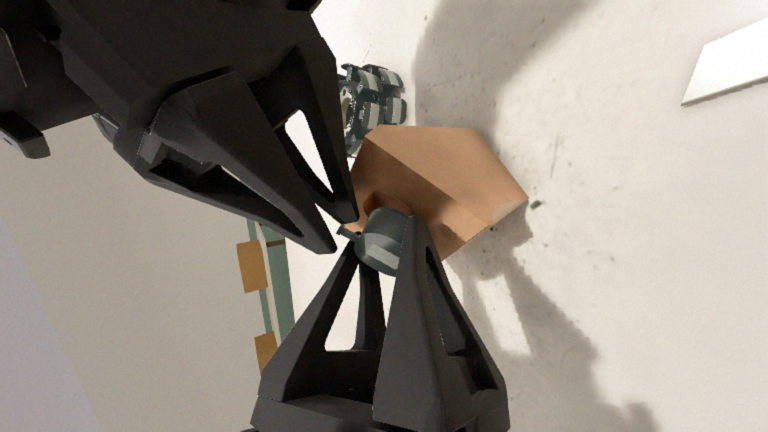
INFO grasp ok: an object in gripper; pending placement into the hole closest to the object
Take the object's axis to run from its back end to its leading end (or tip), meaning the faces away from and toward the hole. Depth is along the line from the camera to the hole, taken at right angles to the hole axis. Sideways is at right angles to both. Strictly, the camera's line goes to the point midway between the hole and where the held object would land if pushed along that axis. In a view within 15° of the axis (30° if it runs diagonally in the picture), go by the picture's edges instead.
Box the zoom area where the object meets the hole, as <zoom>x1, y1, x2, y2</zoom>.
<zoom>330, 160, 470, 300</zoom>
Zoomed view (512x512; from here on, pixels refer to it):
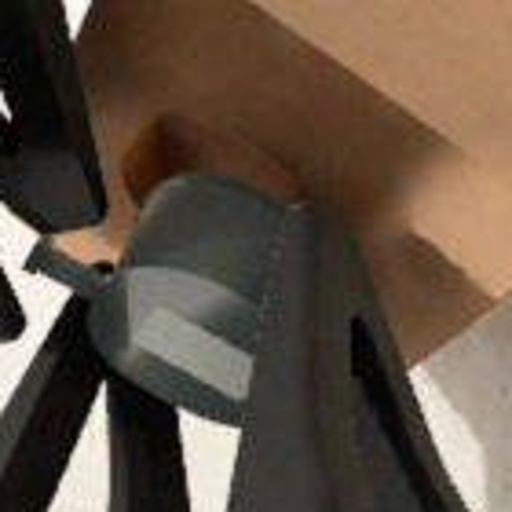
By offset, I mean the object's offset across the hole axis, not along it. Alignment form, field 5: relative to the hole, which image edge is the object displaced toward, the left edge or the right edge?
Right edge
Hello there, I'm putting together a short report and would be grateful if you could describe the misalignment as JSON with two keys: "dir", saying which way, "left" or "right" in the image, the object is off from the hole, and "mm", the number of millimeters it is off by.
{"dir": "right", "mm": 8}
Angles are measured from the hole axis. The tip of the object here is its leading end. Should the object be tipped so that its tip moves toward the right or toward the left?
Its tip should move toward the right.
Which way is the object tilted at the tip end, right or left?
Left
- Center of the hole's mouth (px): (214, 199)
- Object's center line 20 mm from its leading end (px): (201, 352)
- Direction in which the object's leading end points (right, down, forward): [0.29, -0.64, 0.71]
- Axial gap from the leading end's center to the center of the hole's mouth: 8 mm
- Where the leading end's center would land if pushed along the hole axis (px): (259, 221)
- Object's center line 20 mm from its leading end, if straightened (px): (181, 345)
